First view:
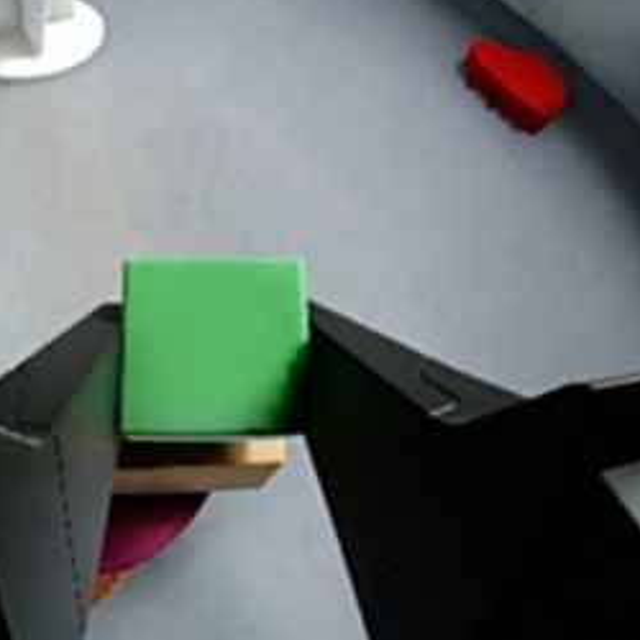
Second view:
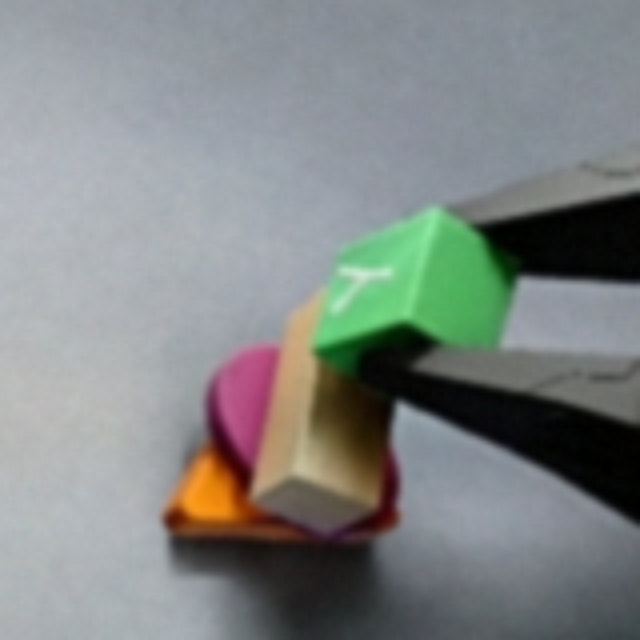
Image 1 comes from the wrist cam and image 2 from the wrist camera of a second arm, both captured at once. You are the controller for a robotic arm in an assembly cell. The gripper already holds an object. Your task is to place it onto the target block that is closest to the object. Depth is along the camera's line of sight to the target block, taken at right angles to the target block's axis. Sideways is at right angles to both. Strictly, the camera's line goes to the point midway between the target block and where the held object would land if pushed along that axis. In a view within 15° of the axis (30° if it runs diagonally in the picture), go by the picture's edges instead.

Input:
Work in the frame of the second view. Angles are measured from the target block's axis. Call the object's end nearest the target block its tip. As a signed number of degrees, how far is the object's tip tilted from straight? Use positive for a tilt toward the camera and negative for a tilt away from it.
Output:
+7°

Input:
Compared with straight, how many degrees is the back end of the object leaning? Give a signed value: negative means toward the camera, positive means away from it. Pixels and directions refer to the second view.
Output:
+7°

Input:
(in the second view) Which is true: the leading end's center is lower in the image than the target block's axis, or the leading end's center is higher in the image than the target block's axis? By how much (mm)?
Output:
Higher, 12.4 mm

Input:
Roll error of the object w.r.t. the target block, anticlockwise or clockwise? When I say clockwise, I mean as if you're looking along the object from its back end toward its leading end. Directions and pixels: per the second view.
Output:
Clockwise

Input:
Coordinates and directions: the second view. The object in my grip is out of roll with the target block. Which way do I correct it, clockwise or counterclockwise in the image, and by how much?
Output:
Counterclockwise, by 2°.

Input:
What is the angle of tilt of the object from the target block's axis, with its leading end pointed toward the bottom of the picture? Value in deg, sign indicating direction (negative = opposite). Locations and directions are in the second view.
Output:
-17

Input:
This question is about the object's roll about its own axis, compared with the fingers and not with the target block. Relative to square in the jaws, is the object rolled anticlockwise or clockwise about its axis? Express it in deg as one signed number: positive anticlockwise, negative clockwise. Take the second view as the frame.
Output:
-2

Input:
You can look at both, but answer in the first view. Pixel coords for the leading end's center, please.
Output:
(204, 368)

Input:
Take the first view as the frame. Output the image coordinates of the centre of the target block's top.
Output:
(140, 416)

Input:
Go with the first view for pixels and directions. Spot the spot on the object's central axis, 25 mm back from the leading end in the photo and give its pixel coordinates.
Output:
(214, 345)

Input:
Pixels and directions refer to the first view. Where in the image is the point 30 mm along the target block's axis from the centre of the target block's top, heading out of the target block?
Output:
(149, 348)

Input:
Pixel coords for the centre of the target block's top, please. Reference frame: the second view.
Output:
(357, 391)

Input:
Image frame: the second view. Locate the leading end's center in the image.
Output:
(364, 326)

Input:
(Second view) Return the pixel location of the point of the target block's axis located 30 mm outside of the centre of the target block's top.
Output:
(441, 335)

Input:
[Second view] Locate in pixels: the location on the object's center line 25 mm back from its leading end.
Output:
(461, 292)

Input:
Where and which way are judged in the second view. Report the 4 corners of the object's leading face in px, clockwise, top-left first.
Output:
(338, 247), (419, 298), (389, 402), (305, 354)

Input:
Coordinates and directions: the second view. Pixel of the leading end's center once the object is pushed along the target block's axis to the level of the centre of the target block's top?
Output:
(341, 343)

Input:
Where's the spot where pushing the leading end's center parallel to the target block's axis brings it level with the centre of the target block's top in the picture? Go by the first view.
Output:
(198, 387)
